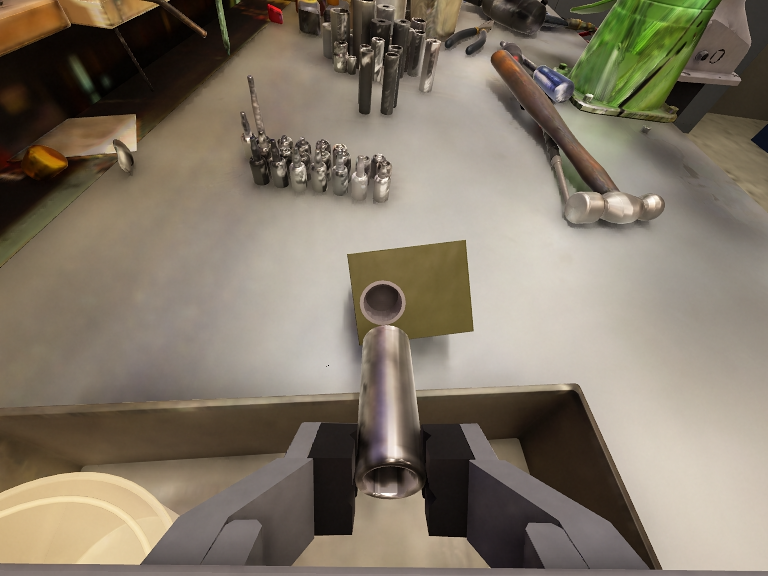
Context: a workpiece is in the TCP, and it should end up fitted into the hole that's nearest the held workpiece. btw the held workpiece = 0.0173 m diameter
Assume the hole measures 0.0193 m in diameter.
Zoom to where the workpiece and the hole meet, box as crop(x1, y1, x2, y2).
crop(240, 210, 600, 570)
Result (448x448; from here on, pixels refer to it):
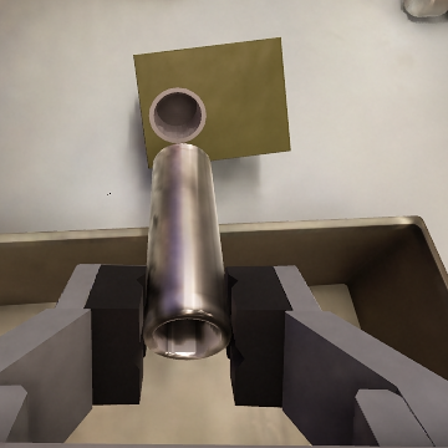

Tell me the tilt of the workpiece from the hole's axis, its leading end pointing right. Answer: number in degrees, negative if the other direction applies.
1

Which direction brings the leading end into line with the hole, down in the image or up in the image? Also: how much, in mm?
7.9 mm up

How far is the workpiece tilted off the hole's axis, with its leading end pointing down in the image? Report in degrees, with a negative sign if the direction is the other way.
-25
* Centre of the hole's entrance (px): (177, 115)
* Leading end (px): (181, 164)
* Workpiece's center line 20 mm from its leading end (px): (183, 217)
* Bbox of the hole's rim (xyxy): [153, 92, 201, 138]
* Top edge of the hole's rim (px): (177, 91)
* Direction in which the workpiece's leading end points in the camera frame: [-0.01, -0.53, 0.85]
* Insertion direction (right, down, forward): [-0.03, -0.12, 0.99]
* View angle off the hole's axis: 10 degrees

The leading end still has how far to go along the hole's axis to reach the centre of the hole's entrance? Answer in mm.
Unclear when looking along the axis: about 35 to 52 mm. A look from the side would settle it.
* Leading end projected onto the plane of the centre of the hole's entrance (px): (178, 134)
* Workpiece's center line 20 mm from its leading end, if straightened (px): (184, 187)
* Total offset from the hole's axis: 7.9 mm
